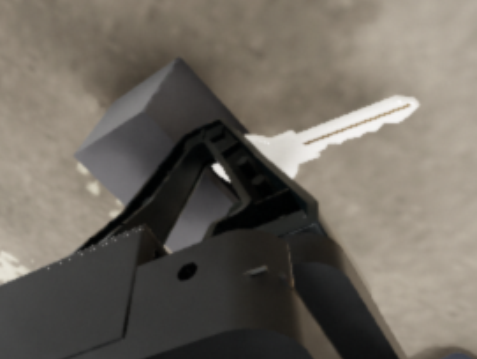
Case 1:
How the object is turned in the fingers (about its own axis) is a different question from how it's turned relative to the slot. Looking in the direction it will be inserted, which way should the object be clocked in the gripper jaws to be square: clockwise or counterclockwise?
Clockwise
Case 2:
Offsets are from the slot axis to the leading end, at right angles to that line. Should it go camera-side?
No.
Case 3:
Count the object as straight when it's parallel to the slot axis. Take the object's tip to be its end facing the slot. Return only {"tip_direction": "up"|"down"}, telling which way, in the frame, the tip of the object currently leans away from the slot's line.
{"tip_direction": "up"}
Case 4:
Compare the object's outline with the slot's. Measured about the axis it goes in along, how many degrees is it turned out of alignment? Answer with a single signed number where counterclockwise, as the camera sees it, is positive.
+17 degrees
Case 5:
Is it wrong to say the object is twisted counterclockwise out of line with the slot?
No
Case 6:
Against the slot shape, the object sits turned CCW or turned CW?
CCW
